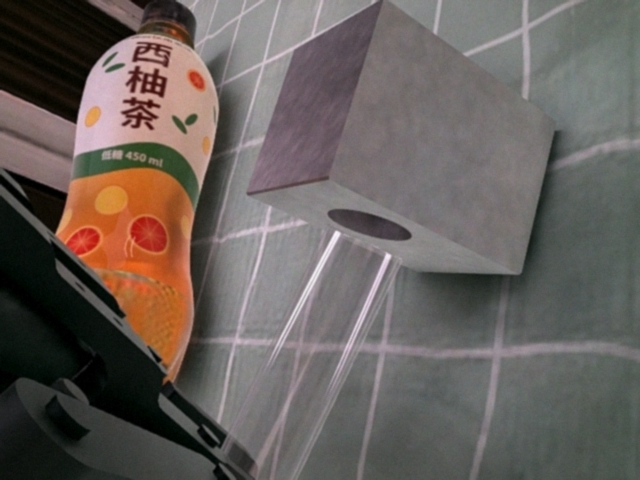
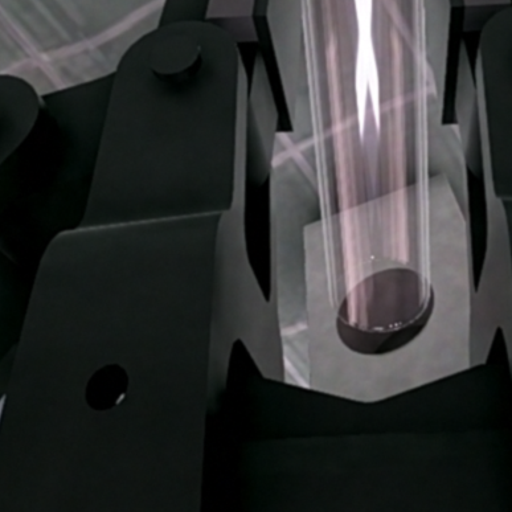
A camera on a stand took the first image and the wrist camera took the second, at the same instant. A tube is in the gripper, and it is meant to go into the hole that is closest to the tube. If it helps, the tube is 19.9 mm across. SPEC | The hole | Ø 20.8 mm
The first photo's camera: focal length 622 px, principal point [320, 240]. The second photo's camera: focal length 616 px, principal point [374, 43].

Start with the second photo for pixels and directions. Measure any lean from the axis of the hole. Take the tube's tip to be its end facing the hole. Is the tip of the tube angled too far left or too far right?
Too far left
